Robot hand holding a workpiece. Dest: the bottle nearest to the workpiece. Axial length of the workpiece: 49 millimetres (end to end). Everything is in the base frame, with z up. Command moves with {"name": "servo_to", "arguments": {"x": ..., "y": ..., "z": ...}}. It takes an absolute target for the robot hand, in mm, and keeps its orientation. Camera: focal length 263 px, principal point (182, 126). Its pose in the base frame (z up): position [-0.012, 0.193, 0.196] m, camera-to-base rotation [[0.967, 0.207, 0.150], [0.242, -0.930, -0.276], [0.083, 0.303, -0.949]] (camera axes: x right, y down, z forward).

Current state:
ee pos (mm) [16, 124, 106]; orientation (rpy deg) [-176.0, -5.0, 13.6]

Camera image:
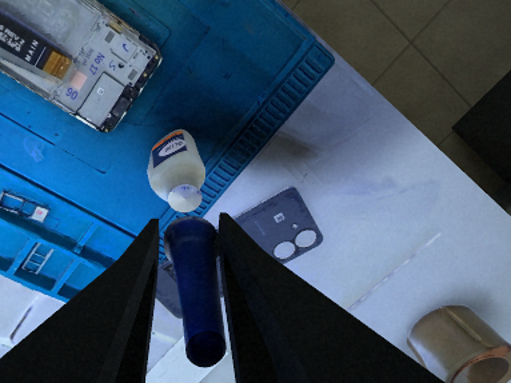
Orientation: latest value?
[-176.0, -5.0, 13.6]

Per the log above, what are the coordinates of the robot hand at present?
[16, 124, 106]

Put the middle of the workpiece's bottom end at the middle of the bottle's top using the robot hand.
{"name": "servo_to", "arguments": {"x": 16, "y": 124, "z": 77}}

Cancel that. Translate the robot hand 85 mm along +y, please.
{"name": "servo_to", "arguments": {"x": 16, "y": 209, "z": 106}}
